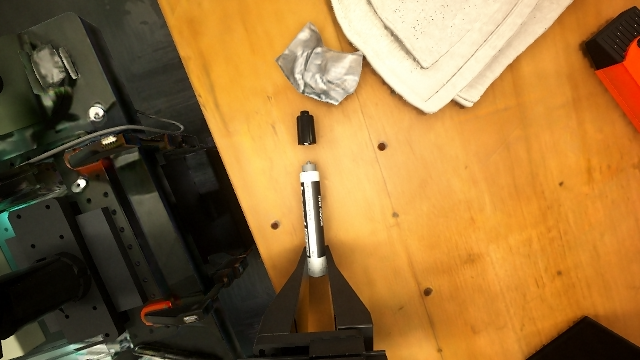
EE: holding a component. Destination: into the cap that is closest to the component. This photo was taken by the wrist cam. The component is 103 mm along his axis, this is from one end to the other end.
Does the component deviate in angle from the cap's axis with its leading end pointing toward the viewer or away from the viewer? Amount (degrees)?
Away, 8 degrees
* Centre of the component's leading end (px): (308, 160)
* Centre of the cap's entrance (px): (307, 144)
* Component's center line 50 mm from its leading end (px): (313, 214)
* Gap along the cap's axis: 14.9 mm
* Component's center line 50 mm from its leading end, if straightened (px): (312, 213)
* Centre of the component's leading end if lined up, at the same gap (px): (308, 160)
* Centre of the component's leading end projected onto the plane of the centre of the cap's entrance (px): (307, 144)
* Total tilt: 8 degrees
